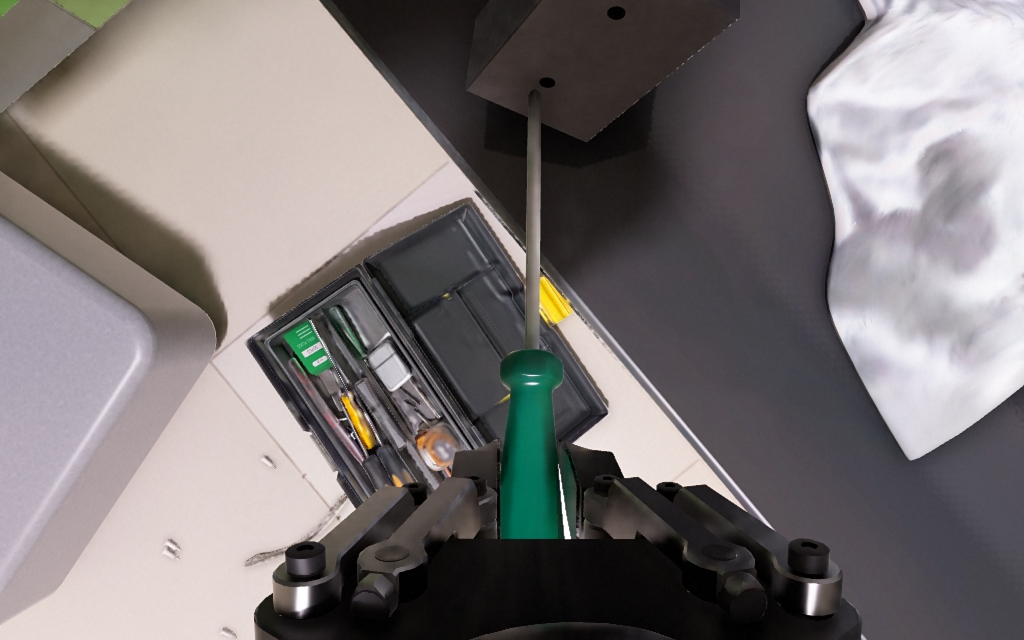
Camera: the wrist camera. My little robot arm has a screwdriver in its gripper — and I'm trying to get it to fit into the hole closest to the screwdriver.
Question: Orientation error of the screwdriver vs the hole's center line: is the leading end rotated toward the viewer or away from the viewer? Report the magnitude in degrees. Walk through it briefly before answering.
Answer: If it were straight, the screwdriver would be seen about 52° from end-on
It's seen about 53° from end-on
Its tail end leans 53 - 52 = 1° away from the viewer, so its leading end points toward the viewer
So: 1° toward
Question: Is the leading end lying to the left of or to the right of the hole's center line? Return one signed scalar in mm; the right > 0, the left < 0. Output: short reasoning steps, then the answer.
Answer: Leading end at (534, 91), hole at (547, 82)
Gap along the axis ≈ 2.9 mm
Pushed straight in, it lands at (535, 85)
Its miss has a component of 11.4 px to the left
Scale that way ≈ 2.83 px/mm
Offset = 11.4 / 2.83 = 4.0 mm
So: -4.0
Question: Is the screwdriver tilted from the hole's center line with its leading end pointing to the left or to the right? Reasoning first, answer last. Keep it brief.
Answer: Leading end at (534, 91)
50 mm back along its center line: (533, 218)
If it were straight, that would be at (520, 216)
The difference has a component of 13.3 px to the right
At about 3.02 px/mm, that's 13.3 / 3.02 = 4.4 mm
Its tail end leans asin(4.4 / 50) = 5° that way, so its leading end points to the left
So: Left
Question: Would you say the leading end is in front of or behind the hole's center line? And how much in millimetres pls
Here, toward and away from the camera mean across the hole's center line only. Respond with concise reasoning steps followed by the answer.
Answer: Leading end at (534, 91), hole at (547, 82)
Gap along the axis ≈ 2.9 mm
Pushed straight in, it lands at (535, 85)
Its miss has a component of 3.9 px away from the viewer
Scale that way ≈ 1.83 px/mm
Offset = 3.9 / 1.83 = 2.1 mm
So: 2.1 mm behind
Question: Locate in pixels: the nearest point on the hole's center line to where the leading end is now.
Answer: (546, 89)
